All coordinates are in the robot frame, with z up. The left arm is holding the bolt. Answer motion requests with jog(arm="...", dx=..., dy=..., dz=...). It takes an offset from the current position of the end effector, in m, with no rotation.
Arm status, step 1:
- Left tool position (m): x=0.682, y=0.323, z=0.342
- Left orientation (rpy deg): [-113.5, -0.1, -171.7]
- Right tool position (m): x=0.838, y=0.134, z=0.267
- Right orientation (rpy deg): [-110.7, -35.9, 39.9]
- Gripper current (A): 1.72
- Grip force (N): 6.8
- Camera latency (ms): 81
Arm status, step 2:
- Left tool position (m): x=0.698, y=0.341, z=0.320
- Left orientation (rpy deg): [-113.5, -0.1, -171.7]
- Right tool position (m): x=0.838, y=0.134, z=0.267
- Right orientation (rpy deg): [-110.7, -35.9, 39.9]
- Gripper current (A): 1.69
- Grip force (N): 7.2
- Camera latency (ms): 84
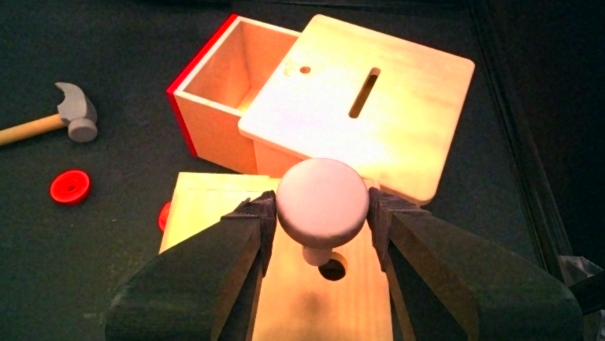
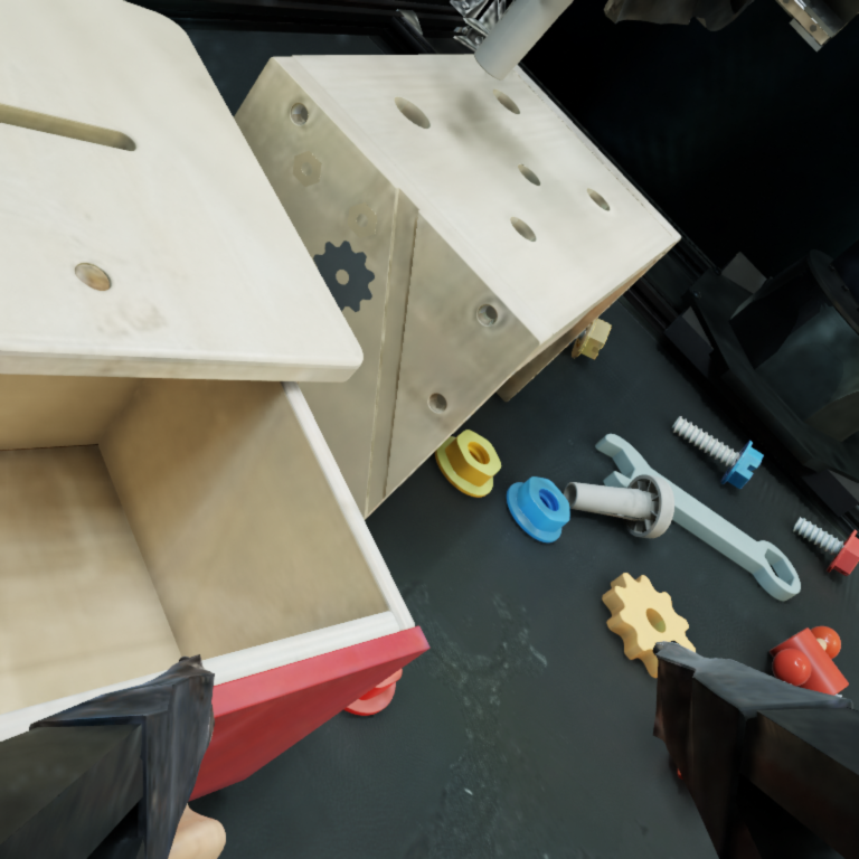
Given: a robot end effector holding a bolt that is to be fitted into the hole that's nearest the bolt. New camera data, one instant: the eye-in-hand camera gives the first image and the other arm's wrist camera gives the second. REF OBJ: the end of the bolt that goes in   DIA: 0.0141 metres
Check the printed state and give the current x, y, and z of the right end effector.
x=0.838, y=0.134, z=0.267
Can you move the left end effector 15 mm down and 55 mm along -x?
jog(arm="left", dx=-0.055, dy=0.000, dz=-0.015)
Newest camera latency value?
84 ms
